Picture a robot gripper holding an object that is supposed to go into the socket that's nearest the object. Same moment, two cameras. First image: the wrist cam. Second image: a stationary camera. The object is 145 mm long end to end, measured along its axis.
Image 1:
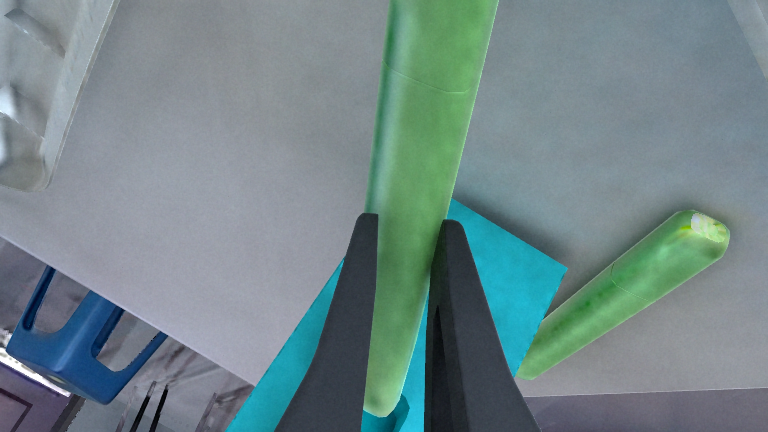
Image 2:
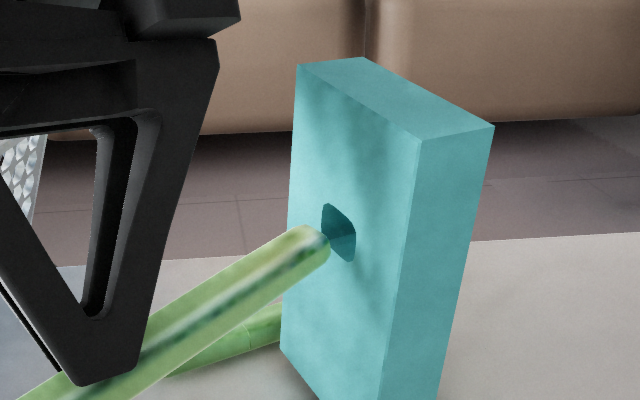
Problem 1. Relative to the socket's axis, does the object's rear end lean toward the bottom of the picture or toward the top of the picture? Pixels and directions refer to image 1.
Up

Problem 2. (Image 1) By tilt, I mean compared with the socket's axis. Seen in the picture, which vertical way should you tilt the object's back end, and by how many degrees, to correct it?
Down, 16°

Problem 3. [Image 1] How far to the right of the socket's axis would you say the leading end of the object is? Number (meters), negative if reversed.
-0.0015
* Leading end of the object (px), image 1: [371, 399]
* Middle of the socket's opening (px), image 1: [372, 406]
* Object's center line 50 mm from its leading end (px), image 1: [392, 287]
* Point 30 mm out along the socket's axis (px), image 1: [393, 380]
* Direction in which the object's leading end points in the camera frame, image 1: [-0.10, 0.67, 0.74]
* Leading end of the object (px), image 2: [318, 238]
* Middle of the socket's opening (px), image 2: [337, 232]
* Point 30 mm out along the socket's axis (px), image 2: [248, 255]
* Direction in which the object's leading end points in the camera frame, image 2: [0.73, -0.45, 0.52]
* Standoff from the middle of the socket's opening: 0.0077 m
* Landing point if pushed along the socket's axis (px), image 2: [340, 232]
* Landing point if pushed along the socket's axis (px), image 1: [367, 405]

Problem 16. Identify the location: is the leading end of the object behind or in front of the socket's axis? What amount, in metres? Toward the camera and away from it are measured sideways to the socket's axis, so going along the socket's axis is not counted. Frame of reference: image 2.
In front, 0.0015 m

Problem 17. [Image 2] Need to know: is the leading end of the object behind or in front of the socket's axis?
In front
